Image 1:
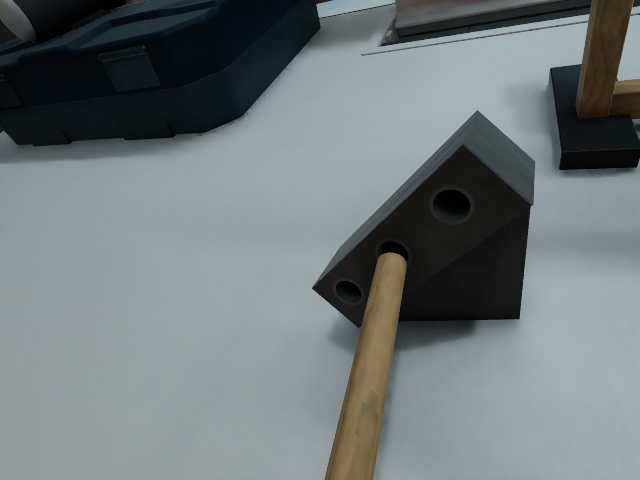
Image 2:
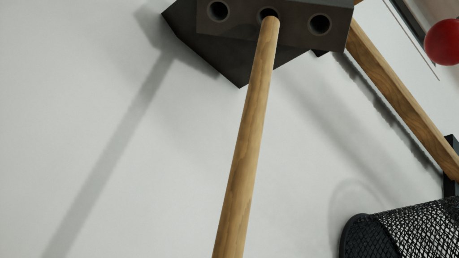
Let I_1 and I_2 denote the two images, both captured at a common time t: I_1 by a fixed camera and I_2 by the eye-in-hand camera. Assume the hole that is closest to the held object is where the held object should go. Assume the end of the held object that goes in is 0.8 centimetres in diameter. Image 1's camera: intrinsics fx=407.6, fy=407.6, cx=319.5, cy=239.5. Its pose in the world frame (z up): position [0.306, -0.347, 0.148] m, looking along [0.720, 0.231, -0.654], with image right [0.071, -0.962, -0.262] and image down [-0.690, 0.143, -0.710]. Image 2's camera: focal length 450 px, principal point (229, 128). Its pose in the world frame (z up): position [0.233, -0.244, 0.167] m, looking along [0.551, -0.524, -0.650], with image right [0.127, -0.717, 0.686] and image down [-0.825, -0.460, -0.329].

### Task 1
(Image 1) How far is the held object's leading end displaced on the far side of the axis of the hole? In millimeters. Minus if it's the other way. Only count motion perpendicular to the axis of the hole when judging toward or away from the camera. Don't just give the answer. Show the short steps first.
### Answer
Image 1: leading end at (392, 261), hole at (393, 254)
Image 2: leading end at (271, 22), hole at (268, 17)
Let g be the gap along the axis, d the offset away from image 1's camera, and s the offset to the right in image 1
s ≈ 0.6 mm
In image 1 it looks 1.7 mm out along the axis: 0.62 g + 0.79 d = 1.7
In image 2 it looks 1.7 mm across the axis (right is positive): -0.88 d + 0.48 s = 1.7
Solving: g = 4.8 mm, d = -1.6 mm
Final answer: -1.6
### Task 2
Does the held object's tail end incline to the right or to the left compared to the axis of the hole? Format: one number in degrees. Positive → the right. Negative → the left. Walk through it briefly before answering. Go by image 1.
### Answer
Leading end at (392, 261)
50 mm back along its center line: (356, 439)
If it were straight, that would be at (317, 415)
The difference has a component of 46.5 px to the right
At about 5.62 px/mm, that's 46.5 / 5.62 = 8.3 mm
Its tail end leans asin(8.3 / 50) = 10° that way, so its leading end points to the left
Final answer: 10
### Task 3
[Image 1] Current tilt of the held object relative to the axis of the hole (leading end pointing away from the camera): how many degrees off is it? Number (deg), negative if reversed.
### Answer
-2
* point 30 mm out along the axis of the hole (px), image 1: (357, 326)
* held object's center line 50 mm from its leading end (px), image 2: (257, 93)
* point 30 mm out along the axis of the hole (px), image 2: (260, 44)
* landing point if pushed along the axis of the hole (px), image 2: (272, 18)
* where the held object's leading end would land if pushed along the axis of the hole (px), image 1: (397, 251)
